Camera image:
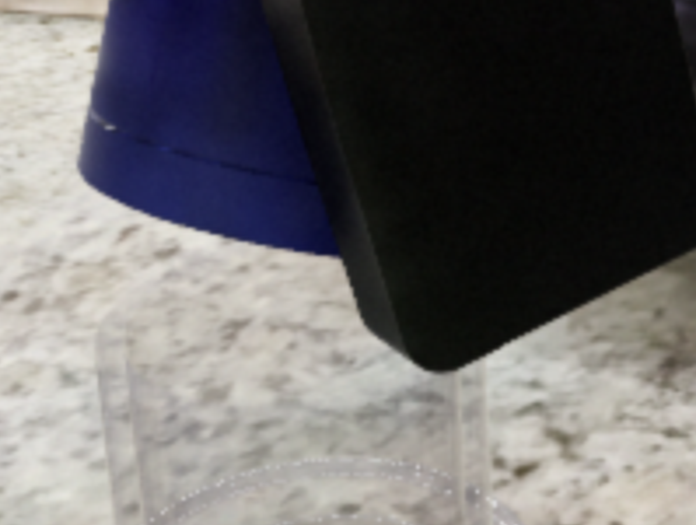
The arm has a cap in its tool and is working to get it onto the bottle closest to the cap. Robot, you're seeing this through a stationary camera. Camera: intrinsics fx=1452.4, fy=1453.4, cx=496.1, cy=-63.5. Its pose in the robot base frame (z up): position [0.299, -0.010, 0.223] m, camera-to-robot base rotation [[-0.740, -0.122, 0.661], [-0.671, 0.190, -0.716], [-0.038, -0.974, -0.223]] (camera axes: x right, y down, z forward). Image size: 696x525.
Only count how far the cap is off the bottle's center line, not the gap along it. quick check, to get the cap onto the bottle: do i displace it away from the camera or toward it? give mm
toward the camera, 3 mm

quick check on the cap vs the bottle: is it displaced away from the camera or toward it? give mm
away from the camera, 3 mm

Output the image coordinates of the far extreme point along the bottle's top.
(287, 236)

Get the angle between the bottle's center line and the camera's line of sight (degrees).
63°

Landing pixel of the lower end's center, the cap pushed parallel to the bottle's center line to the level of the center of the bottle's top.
(321, 291)

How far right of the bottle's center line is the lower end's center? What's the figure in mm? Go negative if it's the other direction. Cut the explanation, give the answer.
+2

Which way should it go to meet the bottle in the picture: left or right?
Left

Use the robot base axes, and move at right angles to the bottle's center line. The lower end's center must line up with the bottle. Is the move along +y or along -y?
+y

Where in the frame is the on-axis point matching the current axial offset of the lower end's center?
(284, 222)

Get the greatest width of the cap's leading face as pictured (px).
471 px

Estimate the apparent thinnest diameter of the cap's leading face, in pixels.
97 px

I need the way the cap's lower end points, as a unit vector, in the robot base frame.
[0.01, 0.30, -0.95]

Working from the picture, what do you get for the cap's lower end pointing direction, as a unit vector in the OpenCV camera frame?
[-0.18, 0.98, 0.00]

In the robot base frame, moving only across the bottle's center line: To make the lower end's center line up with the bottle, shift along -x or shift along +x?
-x

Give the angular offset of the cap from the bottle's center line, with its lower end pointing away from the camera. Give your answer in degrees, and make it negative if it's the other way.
-11

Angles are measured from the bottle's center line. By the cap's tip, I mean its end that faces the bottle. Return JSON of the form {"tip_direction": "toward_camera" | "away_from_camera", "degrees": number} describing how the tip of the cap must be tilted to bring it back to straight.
{"tip_direction": "away_from_camera", "degrees": 11}

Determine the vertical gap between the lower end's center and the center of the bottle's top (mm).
7 mm

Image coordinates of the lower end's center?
(314, 200)

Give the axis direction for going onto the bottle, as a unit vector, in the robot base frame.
[0.00, 0.00, -1.00]
